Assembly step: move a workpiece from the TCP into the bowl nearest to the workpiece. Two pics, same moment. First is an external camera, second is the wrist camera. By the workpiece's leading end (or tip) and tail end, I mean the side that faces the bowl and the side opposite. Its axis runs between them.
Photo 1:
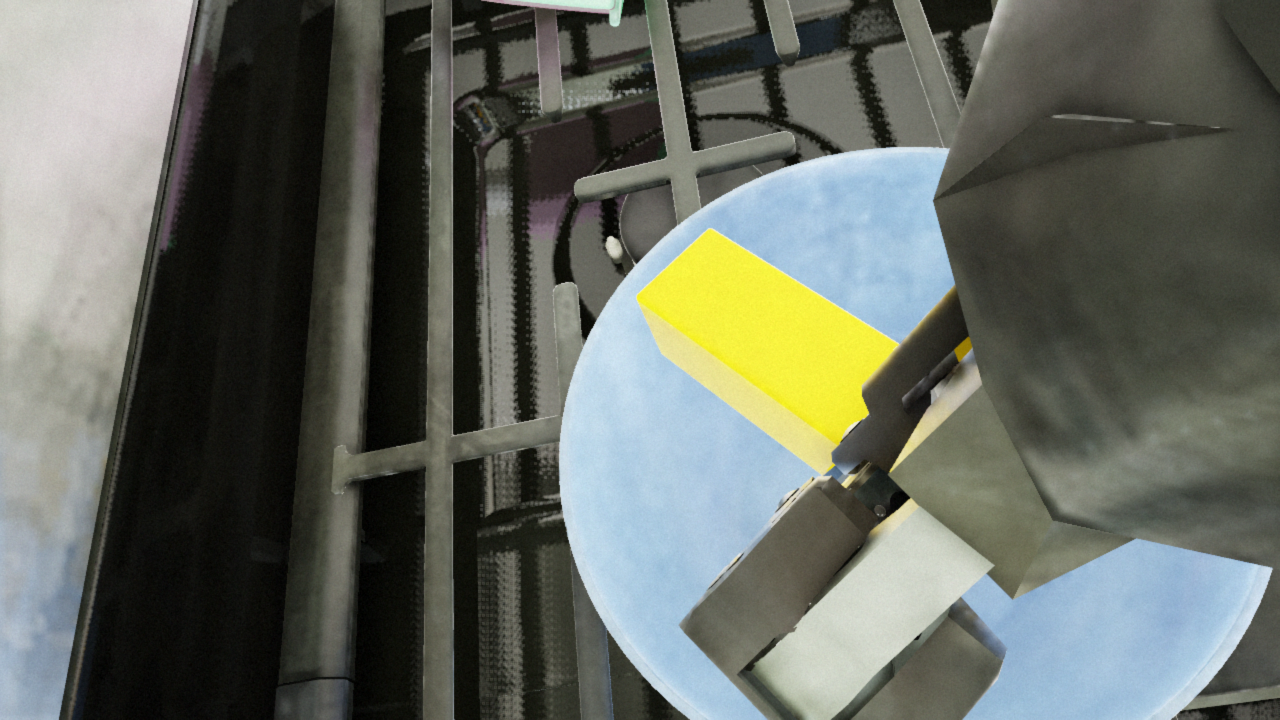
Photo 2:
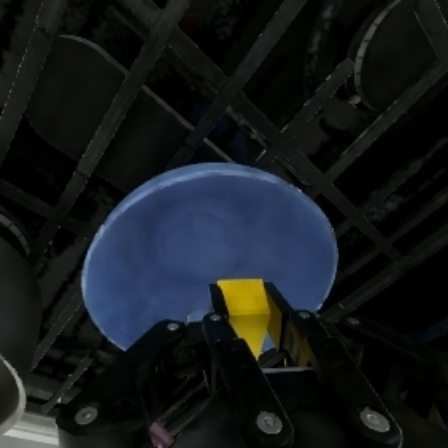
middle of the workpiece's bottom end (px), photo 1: (811, 402)
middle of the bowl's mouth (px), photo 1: (886, 421)
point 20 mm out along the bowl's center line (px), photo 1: (887, 386)
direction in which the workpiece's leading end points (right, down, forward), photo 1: [0.27, 0.54, 0.80]
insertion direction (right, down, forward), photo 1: [0.21, 0.46, 0.86]
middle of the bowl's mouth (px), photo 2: (213, 294)
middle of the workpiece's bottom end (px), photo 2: (232, 320)
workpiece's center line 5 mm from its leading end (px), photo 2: (233, 326)
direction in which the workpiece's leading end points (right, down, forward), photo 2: [-0.06, -0.69, 0.72]
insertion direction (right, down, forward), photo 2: [-0.09, -0.60, 0.79]
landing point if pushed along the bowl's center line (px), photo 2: (228, 306)
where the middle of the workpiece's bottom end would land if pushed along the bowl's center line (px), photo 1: (814, 424)

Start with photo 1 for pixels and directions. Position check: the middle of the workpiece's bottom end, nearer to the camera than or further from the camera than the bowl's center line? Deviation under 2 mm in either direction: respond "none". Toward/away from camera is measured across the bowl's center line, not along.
none

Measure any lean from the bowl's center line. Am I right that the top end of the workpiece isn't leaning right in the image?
Yes

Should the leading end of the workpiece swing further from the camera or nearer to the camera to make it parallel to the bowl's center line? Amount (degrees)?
further, 6°

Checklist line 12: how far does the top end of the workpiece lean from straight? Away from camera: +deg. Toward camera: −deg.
6°

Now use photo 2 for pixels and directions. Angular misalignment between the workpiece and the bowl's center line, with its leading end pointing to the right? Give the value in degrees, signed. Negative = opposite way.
3

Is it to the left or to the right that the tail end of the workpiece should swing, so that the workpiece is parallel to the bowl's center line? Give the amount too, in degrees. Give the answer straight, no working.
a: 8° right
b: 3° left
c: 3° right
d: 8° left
c

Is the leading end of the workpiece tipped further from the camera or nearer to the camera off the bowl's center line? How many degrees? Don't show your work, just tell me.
nearer, 6°

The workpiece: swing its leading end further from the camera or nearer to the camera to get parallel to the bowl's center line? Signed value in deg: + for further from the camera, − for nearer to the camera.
6
